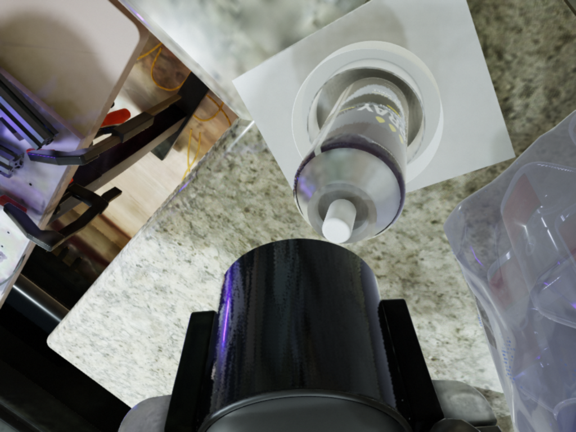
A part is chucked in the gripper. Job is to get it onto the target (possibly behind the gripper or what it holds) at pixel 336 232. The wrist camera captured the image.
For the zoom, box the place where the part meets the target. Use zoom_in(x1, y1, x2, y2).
zoom_in(130, 122, 440, 432)
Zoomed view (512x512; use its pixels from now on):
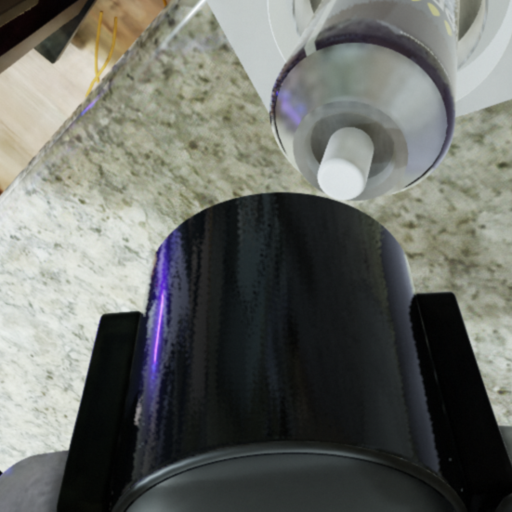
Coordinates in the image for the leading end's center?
[278, 293]
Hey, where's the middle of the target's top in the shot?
[340, 181]
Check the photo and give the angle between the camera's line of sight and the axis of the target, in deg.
34
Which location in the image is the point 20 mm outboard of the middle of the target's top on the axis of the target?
[326, 231]
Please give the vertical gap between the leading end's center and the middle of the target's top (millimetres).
39
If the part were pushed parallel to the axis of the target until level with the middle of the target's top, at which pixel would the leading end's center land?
[316, 187]
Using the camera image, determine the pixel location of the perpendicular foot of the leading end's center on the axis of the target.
[308, 289]
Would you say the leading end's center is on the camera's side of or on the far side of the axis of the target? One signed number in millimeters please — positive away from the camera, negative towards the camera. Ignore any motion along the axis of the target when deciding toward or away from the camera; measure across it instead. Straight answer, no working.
+4
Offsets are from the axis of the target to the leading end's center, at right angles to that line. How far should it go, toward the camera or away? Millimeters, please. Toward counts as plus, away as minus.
+4 mm
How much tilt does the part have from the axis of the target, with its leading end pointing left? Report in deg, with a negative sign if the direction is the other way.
+16
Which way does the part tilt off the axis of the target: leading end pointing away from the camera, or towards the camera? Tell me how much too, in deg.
1 degree towards
